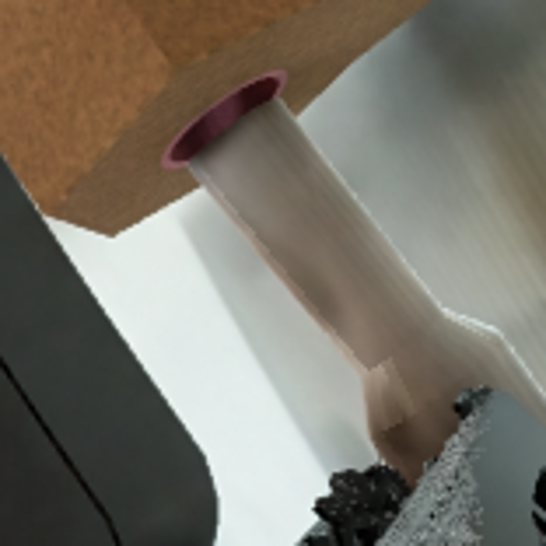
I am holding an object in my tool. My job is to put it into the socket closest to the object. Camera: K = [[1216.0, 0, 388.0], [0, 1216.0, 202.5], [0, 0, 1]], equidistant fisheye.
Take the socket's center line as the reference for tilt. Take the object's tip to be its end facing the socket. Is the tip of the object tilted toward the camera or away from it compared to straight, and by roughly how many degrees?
Toward the camera, 5°
